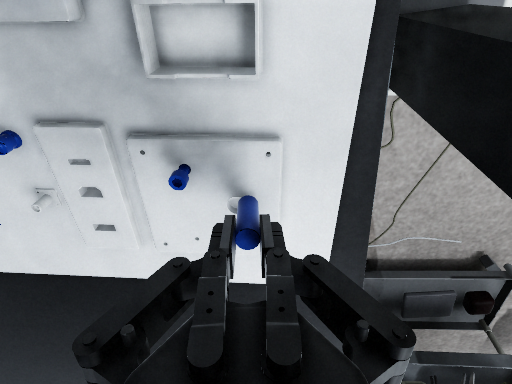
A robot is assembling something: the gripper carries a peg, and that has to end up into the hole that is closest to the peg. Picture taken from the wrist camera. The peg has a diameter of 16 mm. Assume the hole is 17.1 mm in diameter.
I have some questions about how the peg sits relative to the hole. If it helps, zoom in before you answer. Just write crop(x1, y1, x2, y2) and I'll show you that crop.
crop(210, 190, 310, 290)
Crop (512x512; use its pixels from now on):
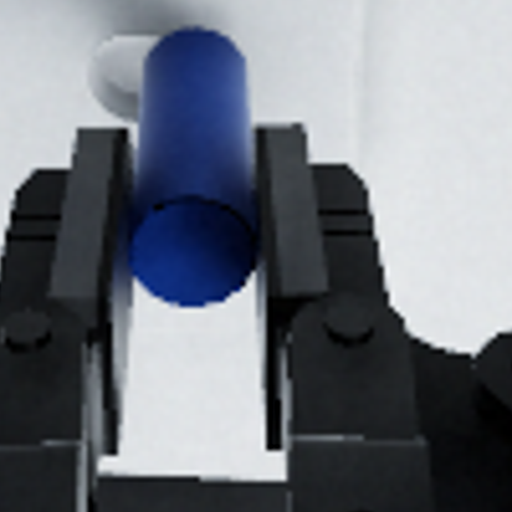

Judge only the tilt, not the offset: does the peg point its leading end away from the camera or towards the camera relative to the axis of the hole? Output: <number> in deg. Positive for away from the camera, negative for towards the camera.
+11

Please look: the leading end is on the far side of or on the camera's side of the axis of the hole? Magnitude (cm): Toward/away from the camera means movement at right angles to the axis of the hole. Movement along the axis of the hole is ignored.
camera's side, 0.54 cm

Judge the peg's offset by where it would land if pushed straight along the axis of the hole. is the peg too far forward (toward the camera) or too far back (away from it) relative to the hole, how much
too far forward, 5.4 mm

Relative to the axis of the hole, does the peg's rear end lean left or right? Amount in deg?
right, 3 degrees

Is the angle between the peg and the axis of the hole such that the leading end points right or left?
left

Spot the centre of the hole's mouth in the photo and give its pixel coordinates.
x=142, y=80

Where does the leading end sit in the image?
x=195, y=74

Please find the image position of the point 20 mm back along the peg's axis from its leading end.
x=194, y=138

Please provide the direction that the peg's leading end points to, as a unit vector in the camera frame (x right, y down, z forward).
[-0.02, -0.41, 0.91]

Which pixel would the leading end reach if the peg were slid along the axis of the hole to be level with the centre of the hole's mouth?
x=197, y=61

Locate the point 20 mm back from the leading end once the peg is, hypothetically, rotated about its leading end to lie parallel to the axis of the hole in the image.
x=182, y=159
